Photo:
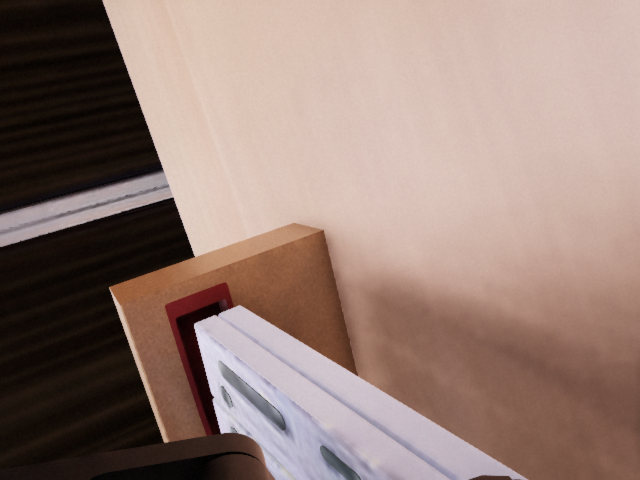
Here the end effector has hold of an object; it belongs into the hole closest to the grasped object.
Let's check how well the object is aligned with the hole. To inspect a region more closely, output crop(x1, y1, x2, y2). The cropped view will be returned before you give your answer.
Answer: crop(70, 140, 410, 480)
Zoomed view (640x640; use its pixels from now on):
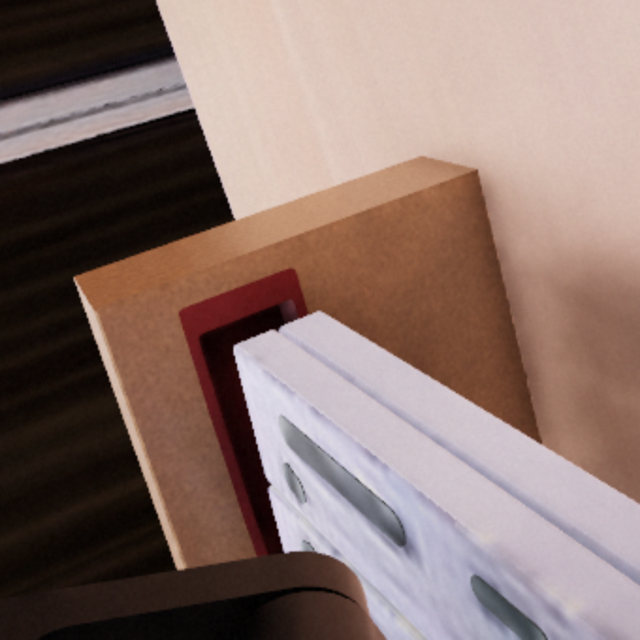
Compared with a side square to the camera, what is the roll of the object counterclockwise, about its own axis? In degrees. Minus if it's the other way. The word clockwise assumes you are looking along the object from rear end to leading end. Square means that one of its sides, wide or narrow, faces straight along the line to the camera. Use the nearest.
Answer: -29.3
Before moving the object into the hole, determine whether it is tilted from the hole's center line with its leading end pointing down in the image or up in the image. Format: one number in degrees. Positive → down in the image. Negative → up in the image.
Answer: -2.9
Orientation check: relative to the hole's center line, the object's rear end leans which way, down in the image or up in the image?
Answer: Down
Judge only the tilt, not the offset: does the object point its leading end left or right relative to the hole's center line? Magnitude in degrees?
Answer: 6.6 deg left
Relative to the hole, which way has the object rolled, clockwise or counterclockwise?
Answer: Clockwise
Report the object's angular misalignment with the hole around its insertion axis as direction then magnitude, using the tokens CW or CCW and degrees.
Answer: CW 2.3
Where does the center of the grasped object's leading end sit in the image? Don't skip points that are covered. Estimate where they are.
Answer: [306, 455]
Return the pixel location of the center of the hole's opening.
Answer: [285, 444]
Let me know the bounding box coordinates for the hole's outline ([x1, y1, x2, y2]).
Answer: [195, 298, 364, 586]
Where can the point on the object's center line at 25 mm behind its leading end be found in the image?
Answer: [364, 507]
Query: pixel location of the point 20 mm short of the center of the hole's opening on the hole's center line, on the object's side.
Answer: [315, 479]
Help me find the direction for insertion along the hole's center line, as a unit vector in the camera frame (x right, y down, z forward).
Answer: [-0.47, -0.13, 0.87]
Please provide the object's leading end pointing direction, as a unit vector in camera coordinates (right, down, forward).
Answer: [-0.56, -0.17, 0.81]
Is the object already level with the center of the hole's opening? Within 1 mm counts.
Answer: No
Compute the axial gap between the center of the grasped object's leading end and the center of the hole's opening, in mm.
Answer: 14.9
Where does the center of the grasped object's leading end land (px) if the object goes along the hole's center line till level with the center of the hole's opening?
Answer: [284, 431]
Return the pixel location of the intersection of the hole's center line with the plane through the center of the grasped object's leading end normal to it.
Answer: [307, 469]
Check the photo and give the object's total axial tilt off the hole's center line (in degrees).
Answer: 7.2
